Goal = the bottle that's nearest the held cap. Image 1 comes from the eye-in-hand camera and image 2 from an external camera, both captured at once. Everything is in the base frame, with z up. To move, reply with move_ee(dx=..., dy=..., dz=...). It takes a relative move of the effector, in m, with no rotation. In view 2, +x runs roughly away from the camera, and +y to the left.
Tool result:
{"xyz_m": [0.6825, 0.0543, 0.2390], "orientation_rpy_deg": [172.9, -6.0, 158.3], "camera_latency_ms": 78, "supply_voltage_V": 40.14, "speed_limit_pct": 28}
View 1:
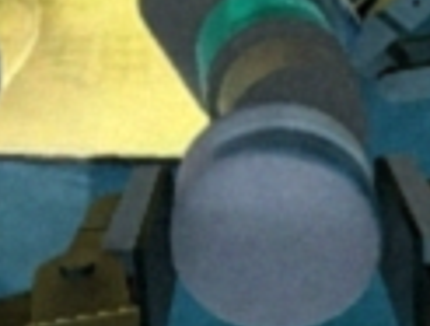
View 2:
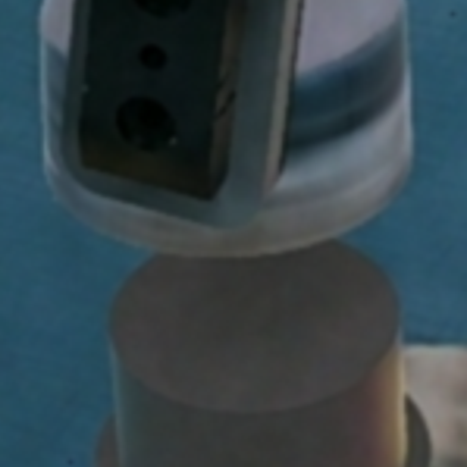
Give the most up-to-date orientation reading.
[172.9, -6.0, 158.3]

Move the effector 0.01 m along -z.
move_ee(dx=0.0000, dy=0.0000, dz=-0.0100)

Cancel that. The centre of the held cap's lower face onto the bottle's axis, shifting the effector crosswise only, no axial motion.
move_ee(dx=-0.0088, dy=-0.0016, dz=0.0000)
